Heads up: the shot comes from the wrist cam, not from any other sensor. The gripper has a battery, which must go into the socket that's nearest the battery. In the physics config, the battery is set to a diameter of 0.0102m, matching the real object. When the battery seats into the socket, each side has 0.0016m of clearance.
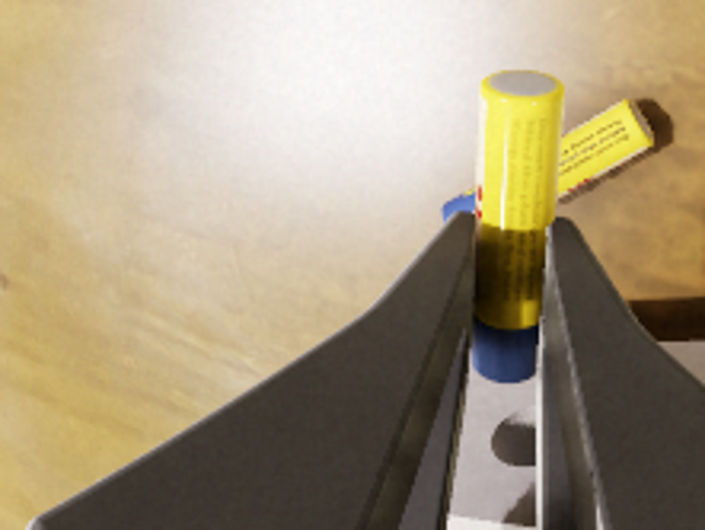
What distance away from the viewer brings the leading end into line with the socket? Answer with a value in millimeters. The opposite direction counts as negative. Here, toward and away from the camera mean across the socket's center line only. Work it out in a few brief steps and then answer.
Leading end at (506,367), socket at (533,434)
Gap along the axis ≈ 14.5 mm
Pushed straight in, it lands at (534,434)
Its miss has a component of 0.1 px away from the viewer
Scale that way ≈ 4.39 px/mm
Offset = 0.1 / 4.39 = 0.0 mm
So: 0.0
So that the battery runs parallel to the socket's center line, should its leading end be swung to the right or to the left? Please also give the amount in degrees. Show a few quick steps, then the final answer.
Leading end at (506,367)
30 mm back along its center line: (517,186)
If it were straight, that would be at (438,193)
The difference has a component of 75.8 px to the right
At about 7.94 px/mm, that's 75.8 / 7.94 = 9.5 mm
Its back end leans asin(9.5 / 30) = 18° that way, so its leading end points to the left
So: right, 18°
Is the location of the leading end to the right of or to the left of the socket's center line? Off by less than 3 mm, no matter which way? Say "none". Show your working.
Leading end at (506,367), socket at (533,434)
Gap along the axis ≈ 14.5 mm
Pushed straight in, it lands at (534,434)
Its miss has a component of 0.7 px to the right
Scale that way ≈ 6.67 px/mm
Offset = 0.7 / 6.67 = 0.1 mm
So: none
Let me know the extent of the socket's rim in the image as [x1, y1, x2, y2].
[490, 404, 577, 467]
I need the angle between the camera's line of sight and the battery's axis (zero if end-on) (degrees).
49°
